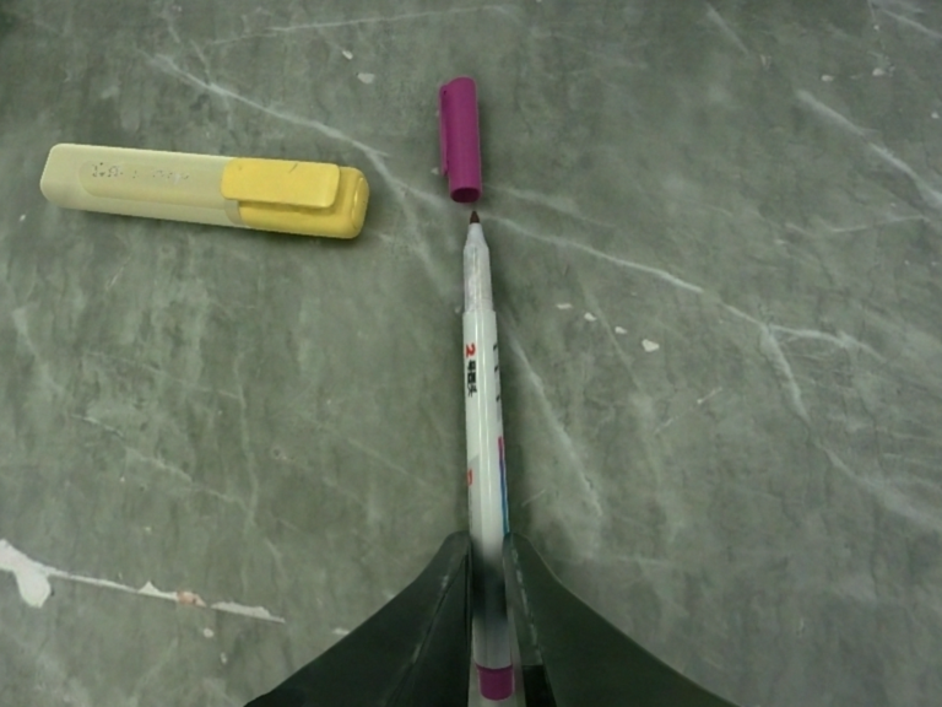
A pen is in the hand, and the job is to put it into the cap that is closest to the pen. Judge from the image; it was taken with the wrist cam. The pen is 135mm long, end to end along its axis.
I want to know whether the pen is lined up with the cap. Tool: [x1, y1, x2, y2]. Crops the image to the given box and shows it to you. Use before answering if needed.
[390, 130, 580, 320]
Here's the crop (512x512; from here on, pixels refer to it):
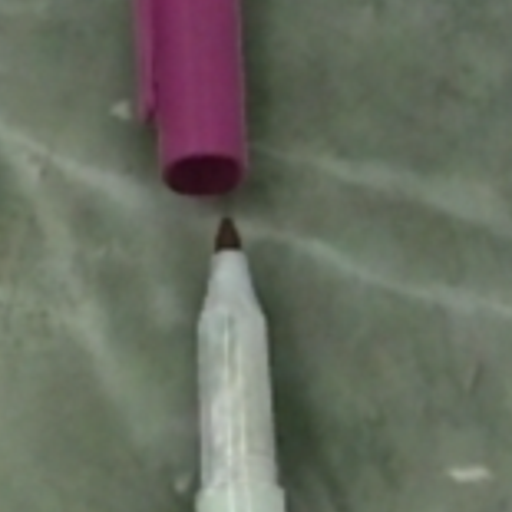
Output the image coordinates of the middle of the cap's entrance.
(204, 176)
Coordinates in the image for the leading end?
(226, 217)
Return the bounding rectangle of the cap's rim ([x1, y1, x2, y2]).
[167, 155, 241, 195]
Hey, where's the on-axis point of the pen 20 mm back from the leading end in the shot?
(233, 371)
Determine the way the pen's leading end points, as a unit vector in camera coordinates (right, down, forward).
[-0.04, -0.98, 0.22]
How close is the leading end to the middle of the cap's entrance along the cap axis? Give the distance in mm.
8 mm
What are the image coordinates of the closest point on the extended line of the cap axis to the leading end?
(207, 237)
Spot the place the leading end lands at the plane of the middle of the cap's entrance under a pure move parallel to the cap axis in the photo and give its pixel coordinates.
(222, 155)
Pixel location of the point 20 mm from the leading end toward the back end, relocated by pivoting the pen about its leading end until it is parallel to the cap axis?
(236, 375)
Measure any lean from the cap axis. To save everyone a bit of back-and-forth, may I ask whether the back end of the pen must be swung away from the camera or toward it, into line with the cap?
Away
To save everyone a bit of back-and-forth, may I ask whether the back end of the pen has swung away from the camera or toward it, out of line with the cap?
Toward
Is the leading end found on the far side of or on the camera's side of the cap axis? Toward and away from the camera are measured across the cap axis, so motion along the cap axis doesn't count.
Camera's side
